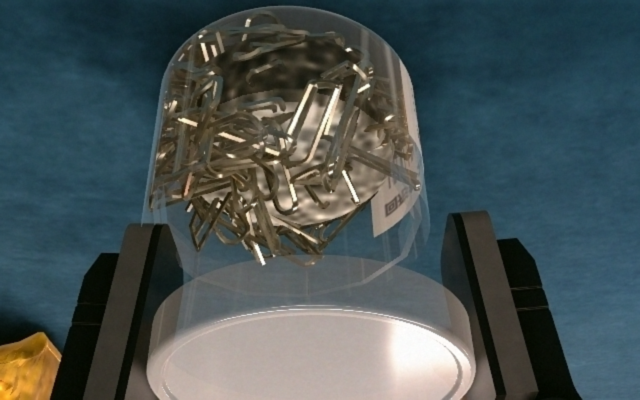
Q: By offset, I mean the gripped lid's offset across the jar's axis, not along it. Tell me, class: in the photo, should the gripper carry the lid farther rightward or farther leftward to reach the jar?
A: It should carry it farther leftward.
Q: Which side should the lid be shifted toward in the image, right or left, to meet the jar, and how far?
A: Left, 4 mm
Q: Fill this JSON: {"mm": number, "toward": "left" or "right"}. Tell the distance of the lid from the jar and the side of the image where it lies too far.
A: {"mm": 4, "toward": "right"}
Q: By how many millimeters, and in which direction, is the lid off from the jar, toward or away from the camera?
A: 7 mm away from the camera
